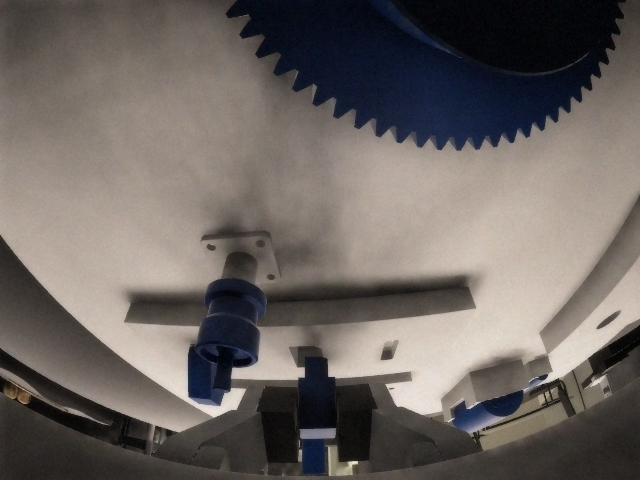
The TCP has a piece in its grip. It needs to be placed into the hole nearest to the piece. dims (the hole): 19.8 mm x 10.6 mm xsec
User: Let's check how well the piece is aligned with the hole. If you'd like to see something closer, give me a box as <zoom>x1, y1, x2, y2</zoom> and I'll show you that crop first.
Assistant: <zoom>230, 320, 380, 470</zoom>
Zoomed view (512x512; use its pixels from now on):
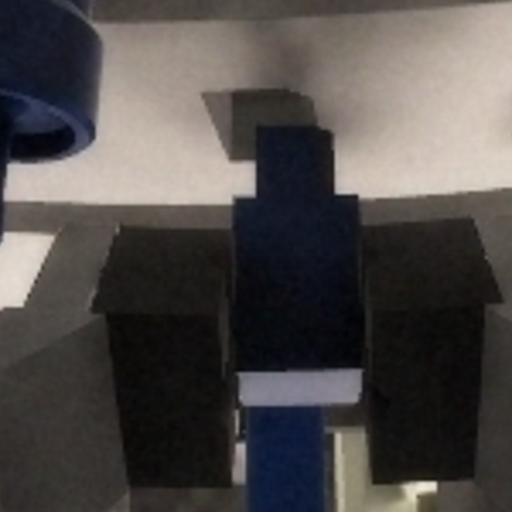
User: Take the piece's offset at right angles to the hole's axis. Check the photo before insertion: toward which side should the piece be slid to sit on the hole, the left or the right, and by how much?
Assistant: The left, 3.0 mm
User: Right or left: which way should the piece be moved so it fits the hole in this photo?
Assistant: left
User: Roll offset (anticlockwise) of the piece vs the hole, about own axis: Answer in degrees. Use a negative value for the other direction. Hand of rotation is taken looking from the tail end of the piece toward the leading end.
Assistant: -5
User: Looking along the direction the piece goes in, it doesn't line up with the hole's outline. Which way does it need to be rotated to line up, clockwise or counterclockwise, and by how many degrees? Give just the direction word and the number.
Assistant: counterclockwise 5
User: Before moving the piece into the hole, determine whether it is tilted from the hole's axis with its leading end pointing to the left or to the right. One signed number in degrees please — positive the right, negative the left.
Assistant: 0
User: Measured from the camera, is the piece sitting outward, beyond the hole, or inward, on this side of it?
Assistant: Outward
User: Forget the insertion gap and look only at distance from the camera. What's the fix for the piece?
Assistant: Move it toward the camera.
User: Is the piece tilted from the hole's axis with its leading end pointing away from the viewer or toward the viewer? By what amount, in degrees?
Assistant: Away, 2 deg
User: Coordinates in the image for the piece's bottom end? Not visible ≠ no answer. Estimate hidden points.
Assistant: x=295, y=155
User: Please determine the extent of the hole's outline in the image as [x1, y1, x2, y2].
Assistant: [202, 89, 321, 162]
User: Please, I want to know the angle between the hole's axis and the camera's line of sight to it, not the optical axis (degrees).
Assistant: 68 deg
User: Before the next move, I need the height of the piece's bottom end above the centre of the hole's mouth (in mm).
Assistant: 2.0 mm
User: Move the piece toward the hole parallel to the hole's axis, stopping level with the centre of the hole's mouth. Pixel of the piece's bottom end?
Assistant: x=294, y=139
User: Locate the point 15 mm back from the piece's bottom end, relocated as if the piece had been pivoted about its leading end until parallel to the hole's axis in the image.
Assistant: x=296, y=291
